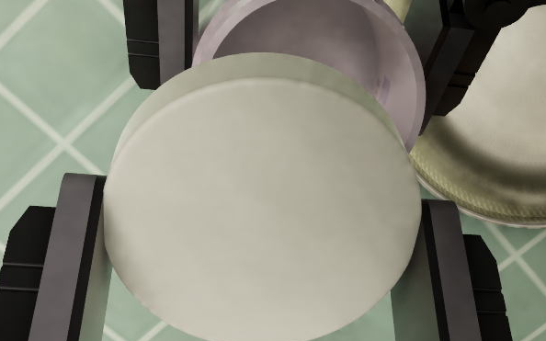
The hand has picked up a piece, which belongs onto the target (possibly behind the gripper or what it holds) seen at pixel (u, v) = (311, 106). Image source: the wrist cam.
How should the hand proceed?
Tilt the piece's back end 3 deg to the right and 8 deg toward the viewer, pivoting on its leading end. Shift the piece 13 mm to the right and 9 mm toward the viewer. Then push it straight on.
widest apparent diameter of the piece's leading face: 298 px
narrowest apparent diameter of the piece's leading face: 256 px
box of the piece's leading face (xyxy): [110, 52, 408, 308]
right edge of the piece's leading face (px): (407, 164)
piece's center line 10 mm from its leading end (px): (264, 225)
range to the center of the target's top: 13.9 cm
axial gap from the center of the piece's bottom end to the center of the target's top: 16 mm
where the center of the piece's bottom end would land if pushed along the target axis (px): (258, 163)
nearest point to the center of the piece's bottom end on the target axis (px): (321, 131)
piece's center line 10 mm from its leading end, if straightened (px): (264, 218)
